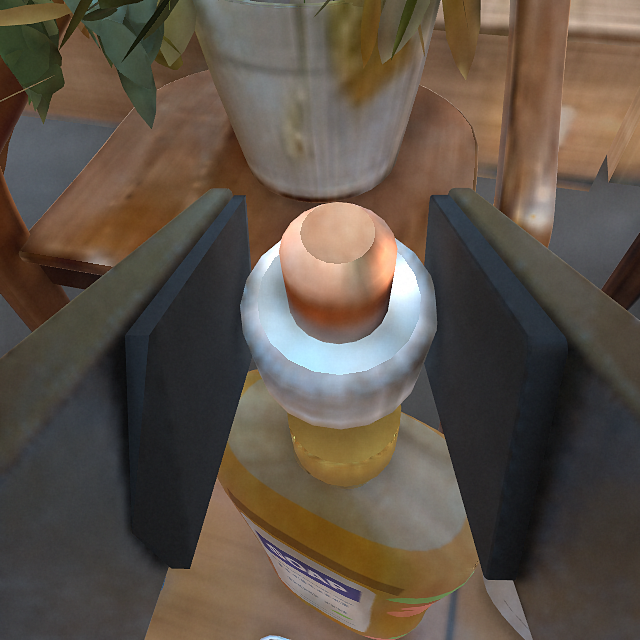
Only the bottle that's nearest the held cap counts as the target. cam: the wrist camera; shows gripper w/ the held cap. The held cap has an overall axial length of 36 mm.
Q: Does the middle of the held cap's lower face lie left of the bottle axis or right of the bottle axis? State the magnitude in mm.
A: 0.5 mm left
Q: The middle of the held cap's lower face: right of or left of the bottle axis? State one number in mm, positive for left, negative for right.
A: 0.5
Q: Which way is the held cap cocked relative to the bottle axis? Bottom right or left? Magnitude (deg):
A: 0 degrees
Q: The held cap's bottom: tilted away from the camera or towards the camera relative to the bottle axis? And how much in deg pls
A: 9 degrees away
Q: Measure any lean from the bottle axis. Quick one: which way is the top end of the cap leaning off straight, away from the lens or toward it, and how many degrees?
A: Toward the lens, 9°
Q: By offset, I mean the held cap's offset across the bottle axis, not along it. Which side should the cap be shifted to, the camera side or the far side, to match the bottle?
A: The camera side, 1.7 mm.
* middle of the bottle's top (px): (343,407)
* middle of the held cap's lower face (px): (339,346)
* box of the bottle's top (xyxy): [287, 358, 401, 463]
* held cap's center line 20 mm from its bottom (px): (338,294)
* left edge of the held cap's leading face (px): (255,348)
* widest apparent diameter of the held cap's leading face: 167 px
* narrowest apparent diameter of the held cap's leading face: 153 px
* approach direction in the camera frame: [0.05, 0.57, 0.82]
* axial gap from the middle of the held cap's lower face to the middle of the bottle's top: 22.5 mm
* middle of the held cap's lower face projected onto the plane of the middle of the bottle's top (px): (341,400)
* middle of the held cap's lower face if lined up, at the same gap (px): (342,354)
